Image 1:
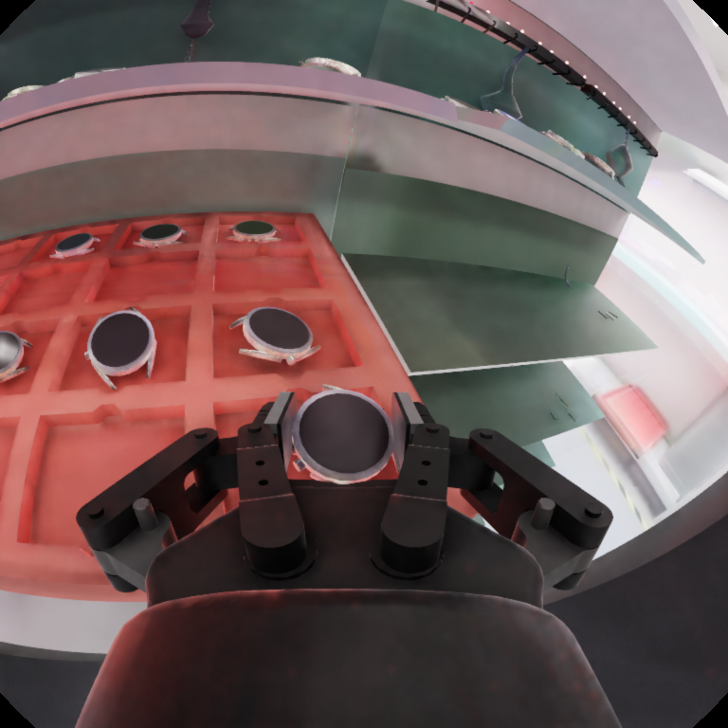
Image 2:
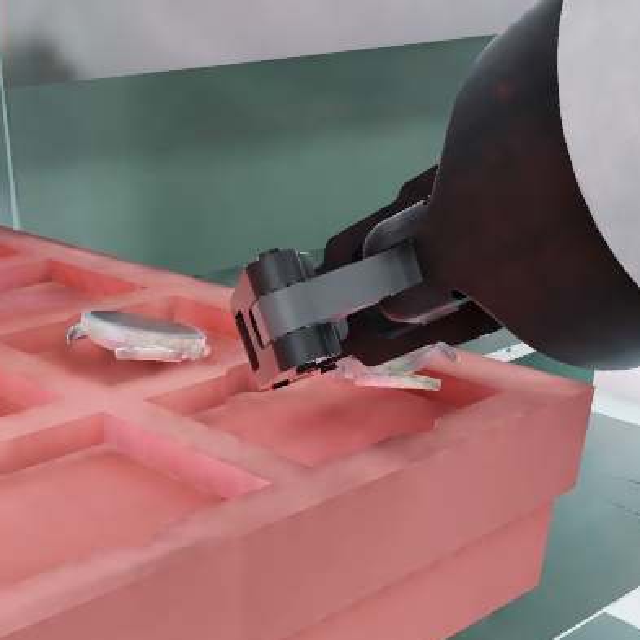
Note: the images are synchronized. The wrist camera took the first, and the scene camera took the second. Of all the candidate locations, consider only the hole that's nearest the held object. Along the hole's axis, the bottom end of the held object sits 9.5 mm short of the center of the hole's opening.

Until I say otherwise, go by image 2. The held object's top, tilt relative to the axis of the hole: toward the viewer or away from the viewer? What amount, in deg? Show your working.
Bottom at (359, 359)
10 mm back along its center line: (363, 329)
If it were straight, that would be at (361, 328)
The difference has a component of 0.9 px toward the viewer
At about 0.91 px/mm, that's 0.9 / 0.91 = 1.0 mm
Its top leans asin(1.0 / 10) = 6° that way, so its bottom points away from the viewer
So: 6° toward

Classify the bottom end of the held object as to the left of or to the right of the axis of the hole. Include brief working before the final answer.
Bottom at (359, 359), hole at (325, 395)
Gap along the axis ≈ 9.5 mm
Pushed straight in, it lands at (356, 388)
Its miss has a component of 31.2 px to the right
Scale that way ≈ 3.15 px/mm
Offset = 31.2 / 3.15 = 9.9 mm
So: right

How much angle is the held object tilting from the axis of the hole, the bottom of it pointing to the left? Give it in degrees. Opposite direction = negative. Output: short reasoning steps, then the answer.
Bottom at (359, 359)
10 mm back along its center line: (363, 329)
If it were straight, that would be at (361, 328)
The difference has a component of 1.8 px to the right
At about 3.23 px/mm, that's 1.8 / 3.23 = 0.6 mm
Its top leans asin(0.6 / 10) = 3° that way, so its bottom points to the left
So: 3

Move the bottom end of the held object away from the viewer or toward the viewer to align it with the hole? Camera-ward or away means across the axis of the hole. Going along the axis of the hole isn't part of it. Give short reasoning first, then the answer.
Image 2: bottom at (359, 359), hole at (325, 395)
Image 1: bottom at (341, 441), hole at (312, 451)
Let g be the gap along the axis, d the offset away from image 2's camera, and s the offset to the right in image 2
s ≈ 9.9 mm
In image 2 it looks 11.5 mm out along the axis: 0.94 g + 0.33 d = 11.5
In image 1 it looks 7.1 mm out along the axis: 0.52 g + 0.76 d - 0.38 s = 7.1
Solving: g = 9.5 mm, d = 7.8 mm
So: toward
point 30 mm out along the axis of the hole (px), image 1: (319, 413)
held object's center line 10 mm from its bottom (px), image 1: (344, 431)
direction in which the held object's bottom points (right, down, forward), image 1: [-0.22, 0.63, 0.74]
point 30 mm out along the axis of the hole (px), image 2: (331, 299)
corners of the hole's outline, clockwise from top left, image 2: (132, 396), (326, 339), (518, 394), (322, 472)
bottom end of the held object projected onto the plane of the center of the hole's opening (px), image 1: (337, 452)

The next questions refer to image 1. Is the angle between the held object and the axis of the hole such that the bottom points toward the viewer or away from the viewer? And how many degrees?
6° away
